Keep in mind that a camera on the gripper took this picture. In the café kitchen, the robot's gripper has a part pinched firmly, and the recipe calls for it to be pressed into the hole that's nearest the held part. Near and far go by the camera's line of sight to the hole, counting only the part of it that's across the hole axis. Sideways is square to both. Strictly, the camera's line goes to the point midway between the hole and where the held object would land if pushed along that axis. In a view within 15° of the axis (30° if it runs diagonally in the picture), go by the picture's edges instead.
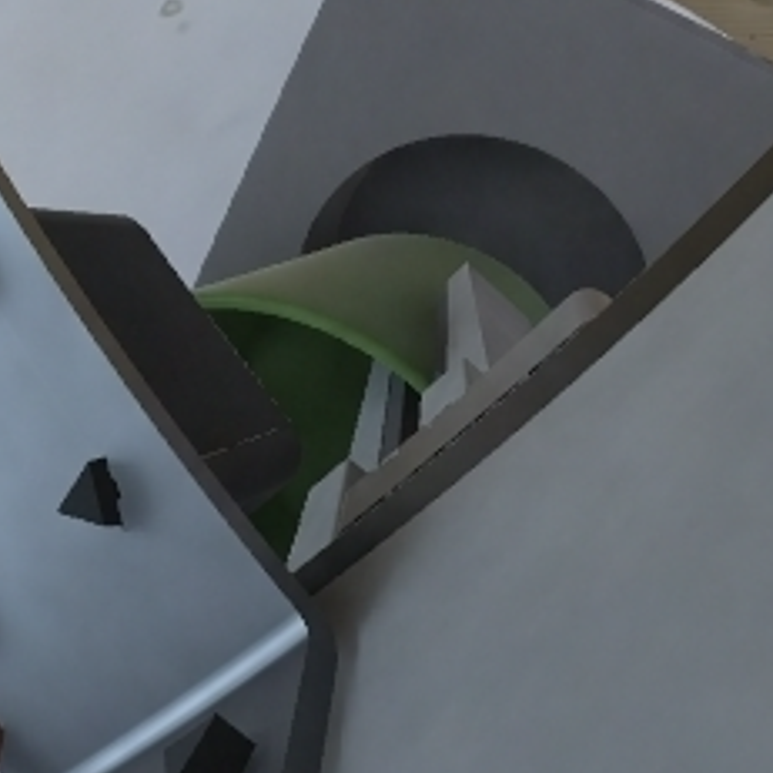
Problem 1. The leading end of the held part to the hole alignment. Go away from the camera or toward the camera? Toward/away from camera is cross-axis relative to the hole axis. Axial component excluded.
Toward

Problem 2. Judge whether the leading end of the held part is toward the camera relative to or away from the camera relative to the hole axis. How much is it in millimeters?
Away, 22.7 mm

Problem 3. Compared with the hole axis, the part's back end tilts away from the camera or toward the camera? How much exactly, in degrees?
Toward, 7°
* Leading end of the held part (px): [406, 409]
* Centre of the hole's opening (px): [468, 315]
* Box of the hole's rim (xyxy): [295, 134, 654, 479]
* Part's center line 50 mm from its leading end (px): [333, 482]
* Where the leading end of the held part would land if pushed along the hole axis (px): [415, 395]
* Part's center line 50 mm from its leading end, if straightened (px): [333, 519]
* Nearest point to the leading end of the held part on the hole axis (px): [461, 327]
